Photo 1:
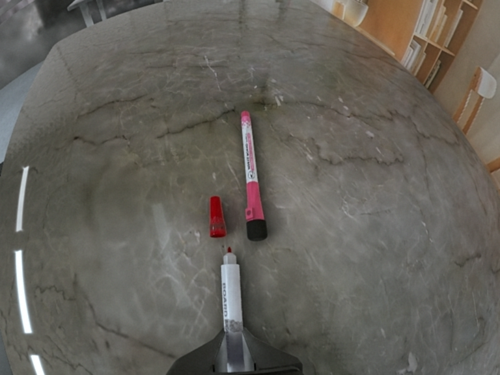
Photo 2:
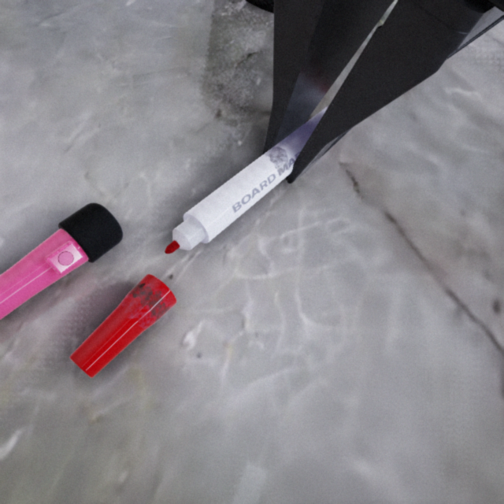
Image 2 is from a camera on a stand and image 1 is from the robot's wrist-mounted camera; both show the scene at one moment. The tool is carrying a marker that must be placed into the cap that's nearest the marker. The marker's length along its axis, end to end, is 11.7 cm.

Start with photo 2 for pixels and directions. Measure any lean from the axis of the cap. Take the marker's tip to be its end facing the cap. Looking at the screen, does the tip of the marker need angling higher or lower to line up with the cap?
Lower
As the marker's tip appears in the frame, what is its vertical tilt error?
Tip tilted up
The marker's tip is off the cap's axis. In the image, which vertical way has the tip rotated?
Up
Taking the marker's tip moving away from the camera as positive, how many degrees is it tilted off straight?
2°
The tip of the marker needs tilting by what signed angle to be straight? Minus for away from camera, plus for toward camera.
+2°
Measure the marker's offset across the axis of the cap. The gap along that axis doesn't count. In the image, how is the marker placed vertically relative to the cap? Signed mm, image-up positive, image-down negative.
+8.1 mm
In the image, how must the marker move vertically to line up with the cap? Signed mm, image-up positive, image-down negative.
-8.1 mm
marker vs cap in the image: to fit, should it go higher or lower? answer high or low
low
